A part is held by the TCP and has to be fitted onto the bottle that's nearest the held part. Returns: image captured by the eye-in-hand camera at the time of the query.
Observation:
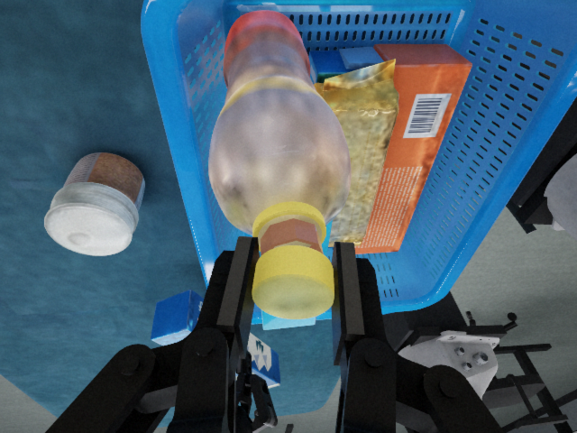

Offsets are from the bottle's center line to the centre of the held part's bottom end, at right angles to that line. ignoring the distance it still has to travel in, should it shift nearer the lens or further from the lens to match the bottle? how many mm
nearer the lens, 2.3 mm
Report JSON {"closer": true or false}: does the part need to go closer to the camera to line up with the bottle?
{"closer": true}
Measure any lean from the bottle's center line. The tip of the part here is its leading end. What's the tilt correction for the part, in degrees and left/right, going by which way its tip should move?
8° left
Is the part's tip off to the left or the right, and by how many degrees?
The right, 8°
